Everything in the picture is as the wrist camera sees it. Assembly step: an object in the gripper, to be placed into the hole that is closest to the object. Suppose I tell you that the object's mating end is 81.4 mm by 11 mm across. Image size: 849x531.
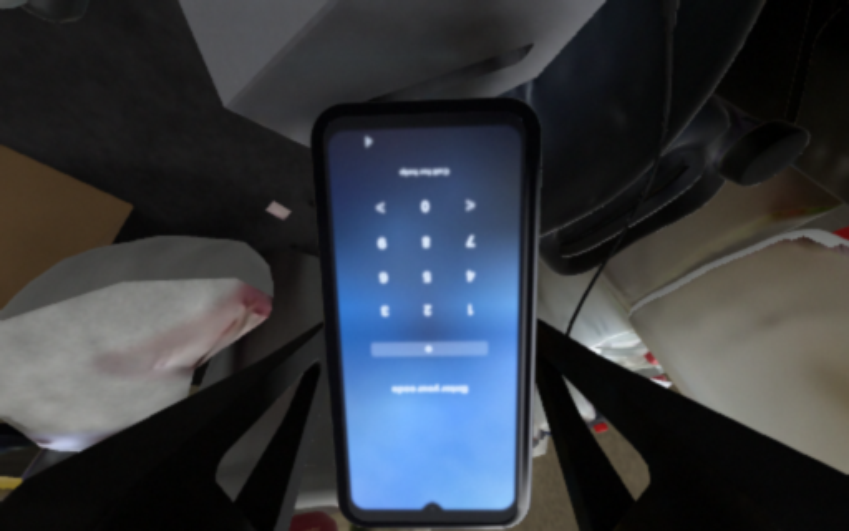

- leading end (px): (424,104)
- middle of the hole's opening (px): (424,88)
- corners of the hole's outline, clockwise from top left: (318,117), (536,41), (521,62), (331,127)
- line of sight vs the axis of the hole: 71.4°
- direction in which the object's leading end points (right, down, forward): [-0.03, -0.99, -0.13]
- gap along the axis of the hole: 0.98 cm
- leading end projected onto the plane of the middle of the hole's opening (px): (415,74)
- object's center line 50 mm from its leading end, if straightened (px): (461,237)
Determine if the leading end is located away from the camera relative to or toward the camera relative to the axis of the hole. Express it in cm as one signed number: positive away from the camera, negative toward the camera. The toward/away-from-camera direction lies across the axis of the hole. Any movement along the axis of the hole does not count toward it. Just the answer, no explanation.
-1.53
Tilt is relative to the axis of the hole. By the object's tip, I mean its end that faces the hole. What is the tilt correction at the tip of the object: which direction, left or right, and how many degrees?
Left, 15.0°
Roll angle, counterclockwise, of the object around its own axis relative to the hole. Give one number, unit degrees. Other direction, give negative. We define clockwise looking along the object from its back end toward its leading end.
0.8
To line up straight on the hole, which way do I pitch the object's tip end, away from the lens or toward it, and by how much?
Toward the lens, 7.2°
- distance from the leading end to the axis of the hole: 1.53 cm
